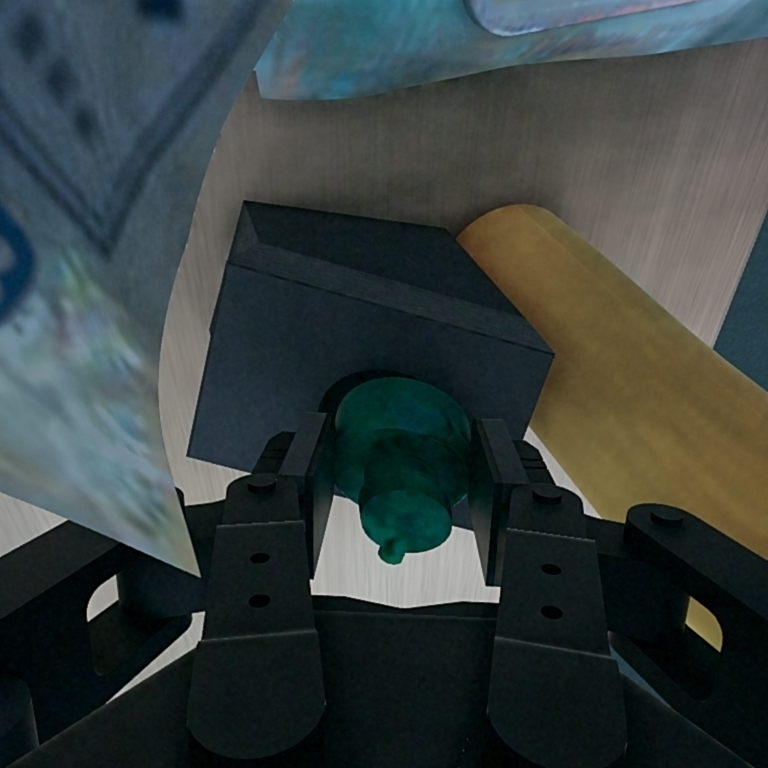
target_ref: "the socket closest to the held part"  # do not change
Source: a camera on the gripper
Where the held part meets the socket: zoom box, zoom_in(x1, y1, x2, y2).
zoom_in(250, 300, 540, 590)
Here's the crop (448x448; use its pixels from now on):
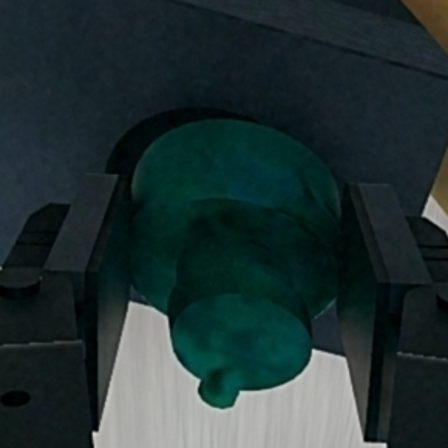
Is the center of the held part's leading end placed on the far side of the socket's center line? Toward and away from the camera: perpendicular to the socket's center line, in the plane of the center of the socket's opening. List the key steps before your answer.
Leading end at (236, 195), socket at (211, 196)
Gap along the axis ≈ 5.8 mm
Pushed straight in, it lands at (236, 182)
Its miss has a component of 14.1 px to the near side
Scale that way ≈ 5.34 px/mm
Offset = 14.1 / 5.34 = 2.6 mm
So: No
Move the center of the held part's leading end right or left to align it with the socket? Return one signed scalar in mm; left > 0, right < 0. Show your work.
Leading end at (236, 195), socket at (211, 196)
Gap along the axis ≈ 5.8 mm
Pushed straight in, it lands at (236, 182)
Its miss has a component of 24.2 px right
Scale that way ≈ 5.73 px/mm
Offset = 24.2 / 5.73 = 4.2 mm
So: +4.2
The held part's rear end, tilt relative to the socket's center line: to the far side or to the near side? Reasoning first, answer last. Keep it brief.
If it were straight, the held part would be seen about 22° from end-on
It's seen about 35° from end-on
Its rear end leans 35 - 22 = 13° to the far side, so its leading end points to the near side
So: Far side
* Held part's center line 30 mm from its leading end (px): (239, 314)
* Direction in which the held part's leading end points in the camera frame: [0.01, -0.52, 0.86]
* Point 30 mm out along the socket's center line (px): (208, 273)
